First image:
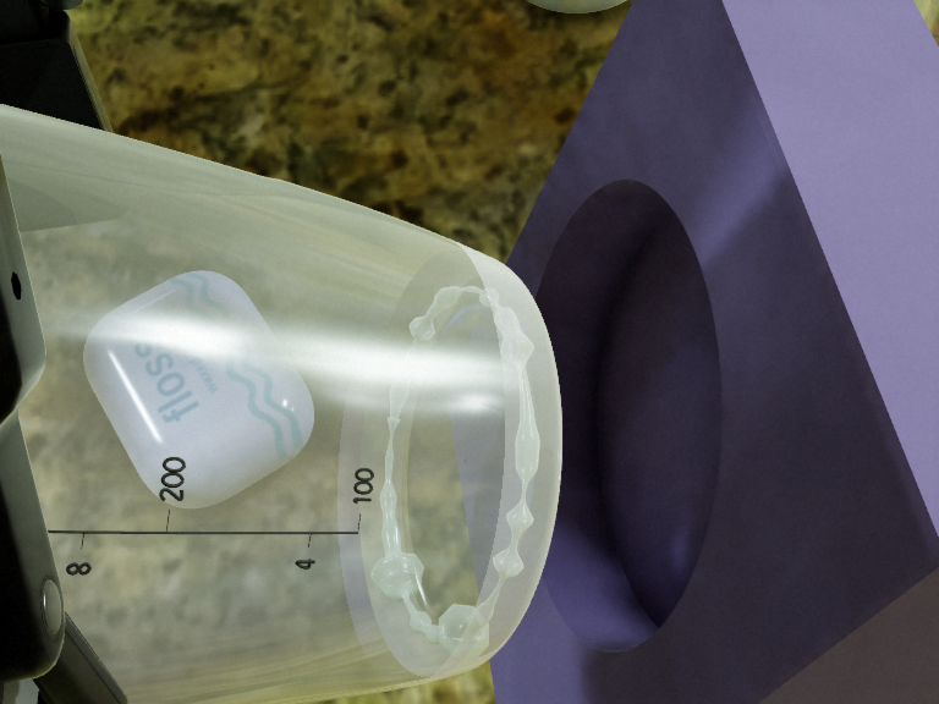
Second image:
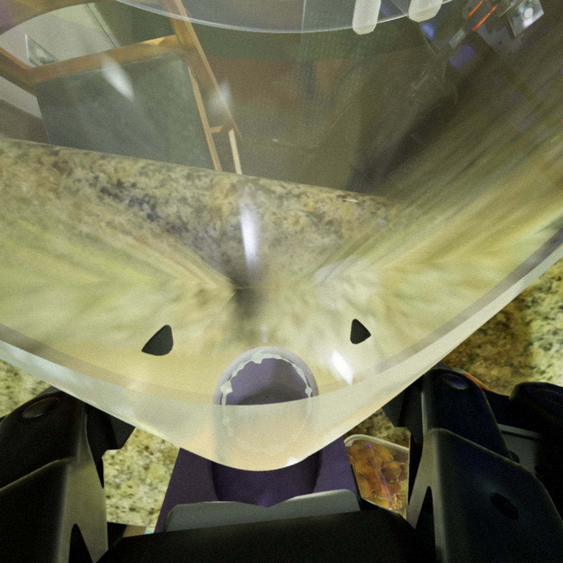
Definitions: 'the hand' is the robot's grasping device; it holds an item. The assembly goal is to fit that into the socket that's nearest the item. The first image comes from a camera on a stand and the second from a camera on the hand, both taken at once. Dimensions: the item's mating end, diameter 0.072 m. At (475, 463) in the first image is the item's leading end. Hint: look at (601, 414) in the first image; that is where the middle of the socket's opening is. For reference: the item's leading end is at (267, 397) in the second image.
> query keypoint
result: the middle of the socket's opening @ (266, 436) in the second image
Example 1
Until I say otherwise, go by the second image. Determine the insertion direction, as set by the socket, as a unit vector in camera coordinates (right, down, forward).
[-0.03, 0.84, 0.55]
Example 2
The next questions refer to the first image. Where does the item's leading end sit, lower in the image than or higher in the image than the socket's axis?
lower
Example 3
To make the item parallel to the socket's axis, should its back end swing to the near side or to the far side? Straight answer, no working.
far side
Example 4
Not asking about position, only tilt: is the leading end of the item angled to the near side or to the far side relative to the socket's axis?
far side
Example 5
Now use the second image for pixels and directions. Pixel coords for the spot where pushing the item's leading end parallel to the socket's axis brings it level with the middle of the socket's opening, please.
(267, 408)
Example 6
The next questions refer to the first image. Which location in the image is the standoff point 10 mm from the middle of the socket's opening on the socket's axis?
(543, 412)
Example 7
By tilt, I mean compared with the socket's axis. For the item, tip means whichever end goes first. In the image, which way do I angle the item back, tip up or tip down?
Tip up
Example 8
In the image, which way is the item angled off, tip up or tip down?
Tip down
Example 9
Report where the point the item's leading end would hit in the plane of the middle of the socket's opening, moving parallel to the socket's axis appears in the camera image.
(565, 465)
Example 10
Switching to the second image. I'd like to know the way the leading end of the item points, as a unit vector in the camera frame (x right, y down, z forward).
[-0.03, 0.77, 0.64]
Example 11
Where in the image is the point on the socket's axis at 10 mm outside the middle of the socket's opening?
(266, 430)
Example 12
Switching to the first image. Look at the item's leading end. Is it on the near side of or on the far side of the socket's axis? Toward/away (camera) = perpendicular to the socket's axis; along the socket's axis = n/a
far side
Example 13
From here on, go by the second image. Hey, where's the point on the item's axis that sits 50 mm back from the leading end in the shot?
(265, 360)
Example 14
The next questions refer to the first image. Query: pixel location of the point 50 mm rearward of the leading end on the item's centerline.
(167, 439)
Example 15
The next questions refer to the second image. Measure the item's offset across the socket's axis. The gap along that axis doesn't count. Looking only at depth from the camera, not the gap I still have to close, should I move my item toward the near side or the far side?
Toward the near side.
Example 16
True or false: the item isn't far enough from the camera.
False
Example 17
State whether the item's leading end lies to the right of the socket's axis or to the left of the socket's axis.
right
